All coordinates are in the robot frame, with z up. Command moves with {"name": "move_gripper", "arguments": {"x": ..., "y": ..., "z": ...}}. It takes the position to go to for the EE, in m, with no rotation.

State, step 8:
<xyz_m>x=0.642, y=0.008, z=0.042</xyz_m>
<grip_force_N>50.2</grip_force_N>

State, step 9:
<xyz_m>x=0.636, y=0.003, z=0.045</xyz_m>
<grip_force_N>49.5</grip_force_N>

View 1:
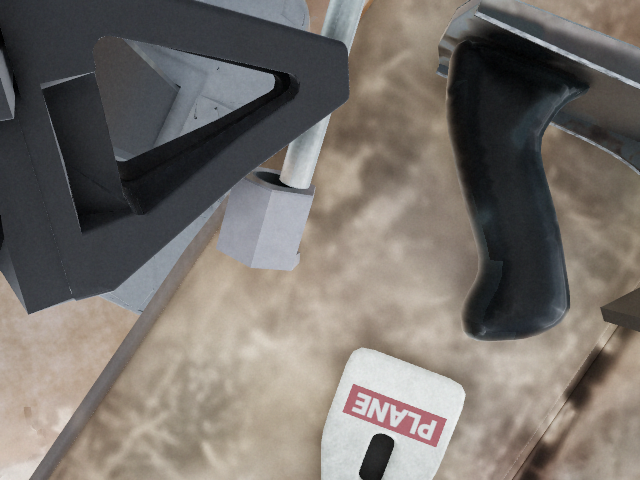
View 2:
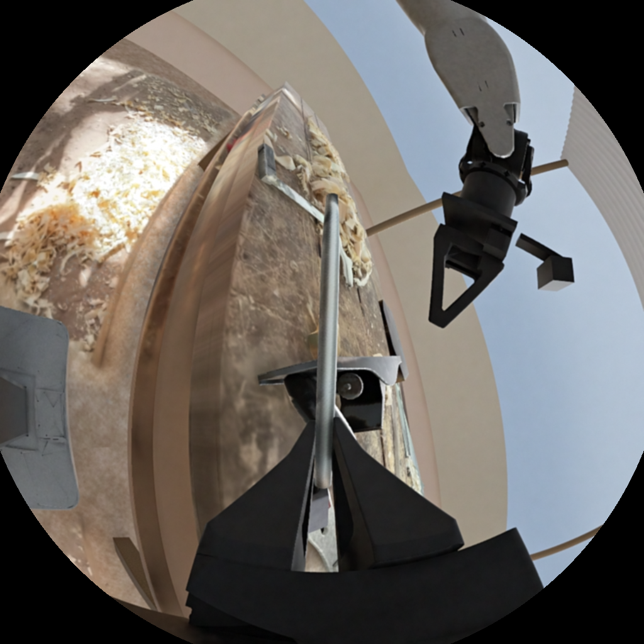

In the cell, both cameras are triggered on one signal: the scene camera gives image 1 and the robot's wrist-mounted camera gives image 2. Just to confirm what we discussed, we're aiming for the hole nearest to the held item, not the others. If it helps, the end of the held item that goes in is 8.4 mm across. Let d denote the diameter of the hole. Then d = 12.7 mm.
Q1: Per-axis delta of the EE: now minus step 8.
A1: x=-0.006, y=-0.005, z=0.003
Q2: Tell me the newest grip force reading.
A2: 49.5 N
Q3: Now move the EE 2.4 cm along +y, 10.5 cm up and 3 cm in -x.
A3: {"name": "move_gripper", "arguments": {"x": 0.606, "y": 0.027, "z": 0.150}}
